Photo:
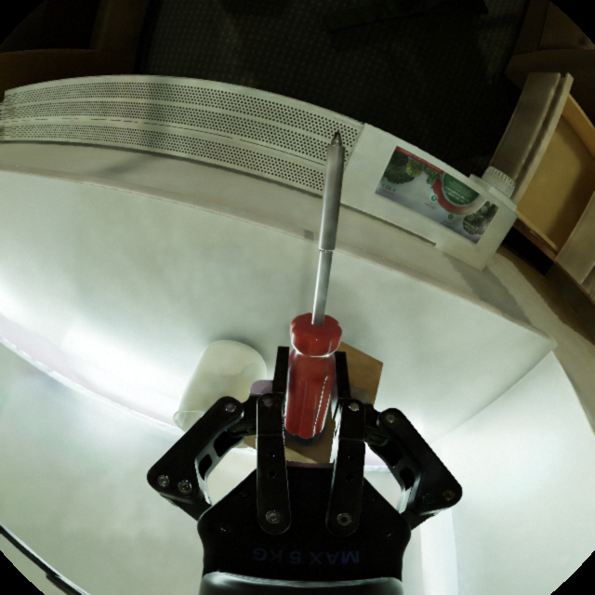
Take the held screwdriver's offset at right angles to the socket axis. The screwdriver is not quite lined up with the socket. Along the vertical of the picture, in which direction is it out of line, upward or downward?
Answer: Downward
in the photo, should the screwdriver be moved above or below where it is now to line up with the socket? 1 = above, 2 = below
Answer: 1
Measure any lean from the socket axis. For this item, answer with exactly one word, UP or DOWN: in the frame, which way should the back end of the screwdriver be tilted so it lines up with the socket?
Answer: DOWN
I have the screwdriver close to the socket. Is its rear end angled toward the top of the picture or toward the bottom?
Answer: Top
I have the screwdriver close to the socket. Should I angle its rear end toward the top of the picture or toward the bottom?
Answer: Bottom
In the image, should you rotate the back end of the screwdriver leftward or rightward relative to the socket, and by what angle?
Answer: Rightward, 12°
